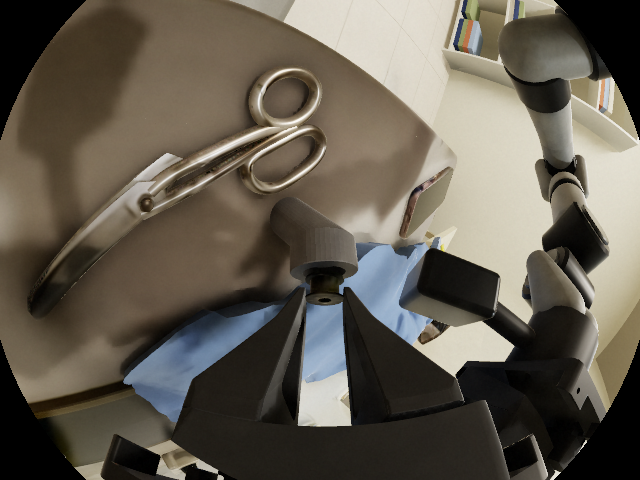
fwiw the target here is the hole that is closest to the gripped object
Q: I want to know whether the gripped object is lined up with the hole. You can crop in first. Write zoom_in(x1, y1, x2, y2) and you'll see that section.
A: zoom_in(280, 230, 380, 330)
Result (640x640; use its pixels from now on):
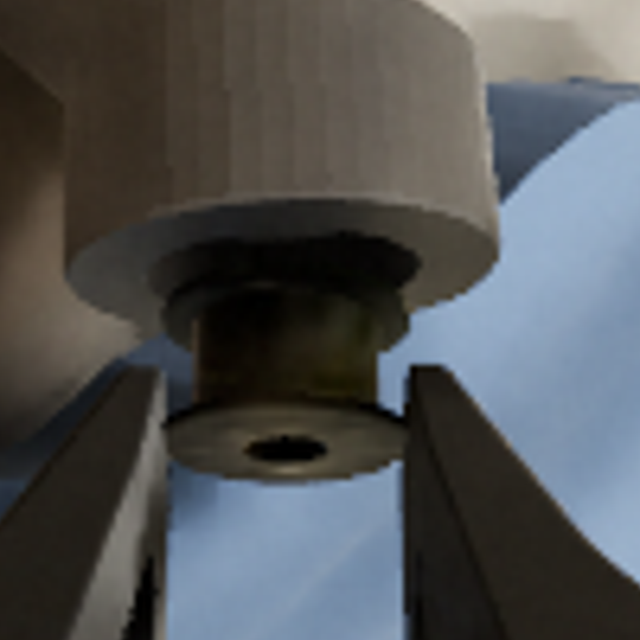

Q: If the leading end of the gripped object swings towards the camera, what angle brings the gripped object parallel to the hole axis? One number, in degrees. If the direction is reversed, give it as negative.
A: 7
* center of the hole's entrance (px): (283, 276)
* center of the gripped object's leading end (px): (286, 314)
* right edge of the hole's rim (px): (420, 267)
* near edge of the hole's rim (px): (280, 229)
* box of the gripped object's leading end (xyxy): [163, 261, 411, 360]
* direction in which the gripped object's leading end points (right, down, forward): [0.01, -0.84, 0.55]
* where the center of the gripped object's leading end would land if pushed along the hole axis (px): (285, 285)
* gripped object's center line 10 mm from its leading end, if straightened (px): (293, 433)
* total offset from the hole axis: 2.6 mm
